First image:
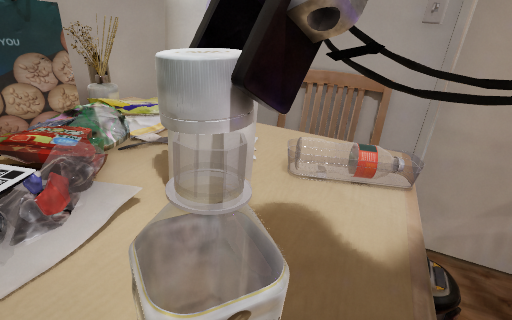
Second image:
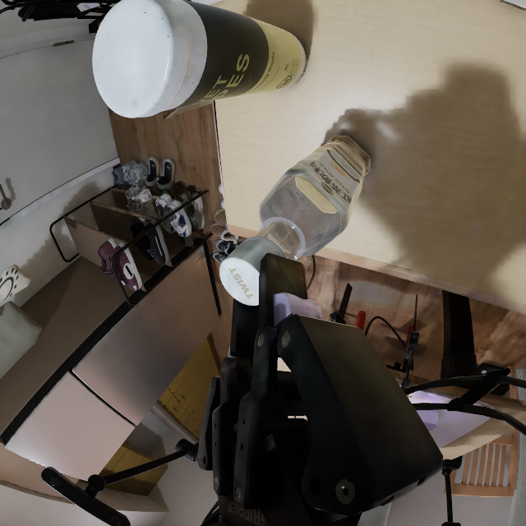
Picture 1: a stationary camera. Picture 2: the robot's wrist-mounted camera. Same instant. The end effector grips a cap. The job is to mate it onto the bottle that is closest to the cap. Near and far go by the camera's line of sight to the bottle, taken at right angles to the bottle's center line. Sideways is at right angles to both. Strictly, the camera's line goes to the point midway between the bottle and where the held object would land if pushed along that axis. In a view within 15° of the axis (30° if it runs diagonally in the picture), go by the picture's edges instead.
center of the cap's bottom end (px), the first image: (208, 118)
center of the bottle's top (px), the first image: (210, 137)
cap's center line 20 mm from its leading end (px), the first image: (204, 57)
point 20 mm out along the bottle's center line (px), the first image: (212, 79)
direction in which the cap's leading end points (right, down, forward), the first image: [-0.01, 0.90, 0.43]
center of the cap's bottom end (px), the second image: (263, 262)
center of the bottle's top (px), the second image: (267, 257)
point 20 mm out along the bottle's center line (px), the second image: (250, 278)
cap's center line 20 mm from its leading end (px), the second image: (243, 281)
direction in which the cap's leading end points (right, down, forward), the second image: [0.51, -0.50, 0.70]
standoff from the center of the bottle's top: 6.4 mm
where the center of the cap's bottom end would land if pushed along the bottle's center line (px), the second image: (268, 255)
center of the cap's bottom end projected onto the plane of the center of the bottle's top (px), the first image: (207, 135)

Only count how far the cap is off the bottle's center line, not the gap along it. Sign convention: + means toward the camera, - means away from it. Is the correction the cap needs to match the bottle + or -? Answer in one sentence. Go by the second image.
The correction is -.

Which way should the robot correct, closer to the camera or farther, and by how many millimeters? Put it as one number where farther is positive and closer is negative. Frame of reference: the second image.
+1.7 mm

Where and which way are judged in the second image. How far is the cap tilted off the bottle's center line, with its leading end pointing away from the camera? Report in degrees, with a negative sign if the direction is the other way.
1

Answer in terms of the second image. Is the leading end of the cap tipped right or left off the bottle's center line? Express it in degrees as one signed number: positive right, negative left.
5

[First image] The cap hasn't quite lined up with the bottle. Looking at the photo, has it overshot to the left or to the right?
It has overshot to the left.

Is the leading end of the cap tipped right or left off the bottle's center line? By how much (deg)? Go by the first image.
right, 5 deg

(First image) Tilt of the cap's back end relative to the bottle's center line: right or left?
left
